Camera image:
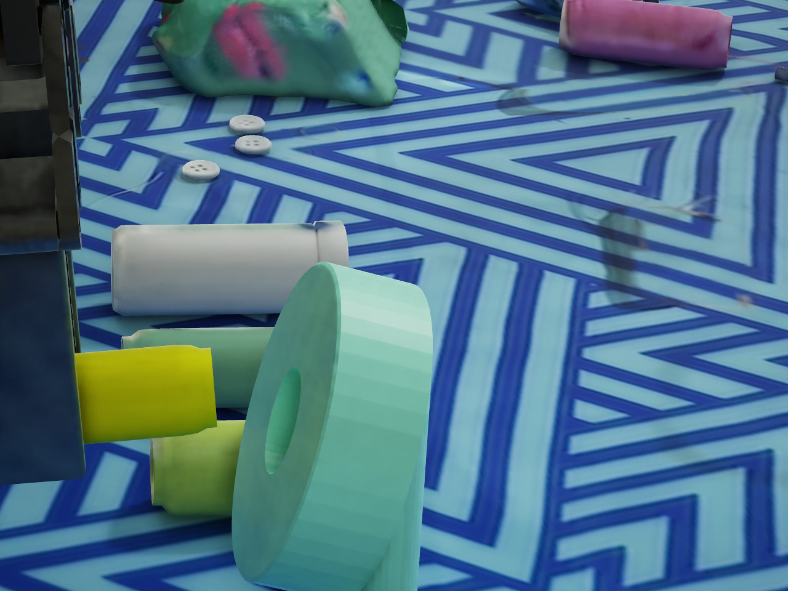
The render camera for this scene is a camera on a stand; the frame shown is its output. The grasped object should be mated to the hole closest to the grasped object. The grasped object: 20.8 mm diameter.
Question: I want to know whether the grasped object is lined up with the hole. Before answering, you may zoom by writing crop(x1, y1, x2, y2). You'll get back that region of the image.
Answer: crop(60, 260, 370, 570)
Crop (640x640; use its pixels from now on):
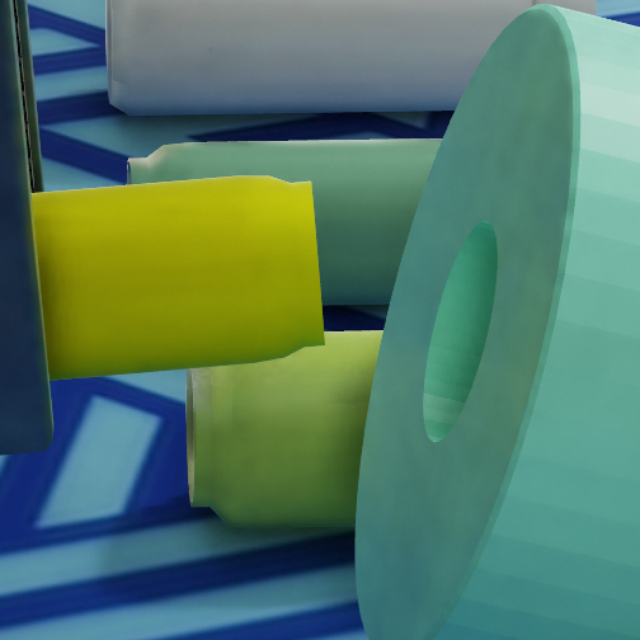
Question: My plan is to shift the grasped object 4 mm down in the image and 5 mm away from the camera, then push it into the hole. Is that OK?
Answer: No. That move goes the wrong way. Tilt the grasped object's back end 18° up in the image and 12° towards the camera, pivoting on its leading end. Move the grasped object 4 mm down in the image and 5 mm towards the camera. Then guide it straight in.
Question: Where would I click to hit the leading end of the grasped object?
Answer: (318, 263)
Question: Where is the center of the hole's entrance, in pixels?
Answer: (459, 331)
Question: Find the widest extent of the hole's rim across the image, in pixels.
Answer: 227
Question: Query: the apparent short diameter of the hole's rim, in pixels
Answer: 54
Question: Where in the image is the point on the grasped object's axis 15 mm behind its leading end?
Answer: (182, 274)
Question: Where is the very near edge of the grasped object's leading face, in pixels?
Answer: (318, 268)
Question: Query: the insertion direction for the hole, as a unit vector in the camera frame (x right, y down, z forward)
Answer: [0.93, 0.24, 0.26]
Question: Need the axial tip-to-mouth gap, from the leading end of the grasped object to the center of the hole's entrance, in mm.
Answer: 16
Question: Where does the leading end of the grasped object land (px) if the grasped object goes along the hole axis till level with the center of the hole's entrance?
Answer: (458, 296)
